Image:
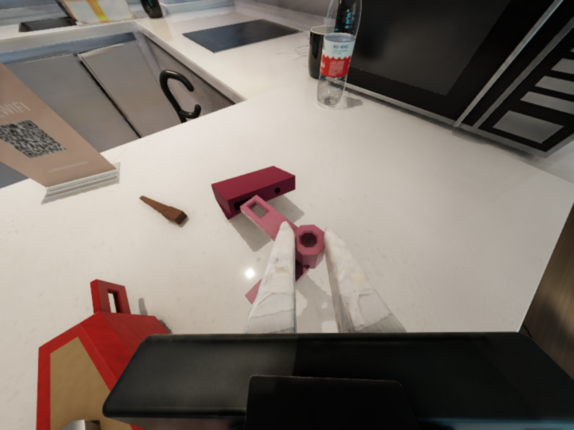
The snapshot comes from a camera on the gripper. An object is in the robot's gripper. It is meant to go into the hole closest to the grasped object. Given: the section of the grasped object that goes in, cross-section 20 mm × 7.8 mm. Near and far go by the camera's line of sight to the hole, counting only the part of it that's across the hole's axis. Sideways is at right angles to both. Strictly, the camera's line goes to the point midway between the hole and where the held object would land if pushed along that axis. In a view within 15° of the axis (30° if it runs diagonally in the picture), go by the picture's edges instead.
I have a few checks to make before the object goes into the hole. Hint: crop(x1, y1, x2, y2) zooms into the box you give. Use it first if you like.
crop(220, 160, 340, 280)
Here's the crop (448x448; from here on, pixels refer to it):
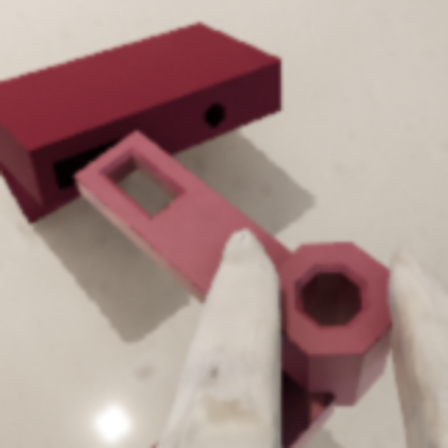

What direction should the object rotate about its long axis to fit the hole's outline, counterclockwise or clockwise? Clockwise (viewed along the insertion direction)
Clockwise

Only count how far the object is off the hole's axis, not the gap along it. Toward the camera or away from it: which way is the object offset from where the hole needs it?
Toward

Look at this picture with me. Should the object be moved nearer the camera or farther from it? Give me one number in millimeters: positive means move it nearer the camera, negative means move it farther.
-9.8 mm

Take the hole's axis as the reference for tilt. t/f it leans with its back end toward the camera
false

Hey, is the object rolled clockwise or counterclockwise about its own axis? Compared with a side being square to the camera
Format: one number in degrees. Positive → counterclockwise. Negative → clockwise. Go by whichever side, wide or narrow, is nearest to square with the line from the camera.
-19

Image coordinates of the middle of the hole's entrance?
(90,163)

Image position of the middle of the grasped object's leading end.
(109,161)

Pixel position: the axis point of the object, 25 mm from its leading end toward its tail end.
(174,217)

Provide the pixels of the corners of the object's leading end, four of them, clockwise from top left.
(72,175), (136,129), (142,149), (81,194)

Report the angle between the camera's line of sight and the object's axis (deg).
51

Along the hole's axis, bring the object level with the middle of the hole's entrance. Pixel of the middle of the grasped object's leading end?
(76,134)

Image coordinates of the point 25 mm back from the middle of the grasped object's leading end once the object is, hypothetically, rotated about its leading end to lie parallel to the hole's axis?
(162,205)
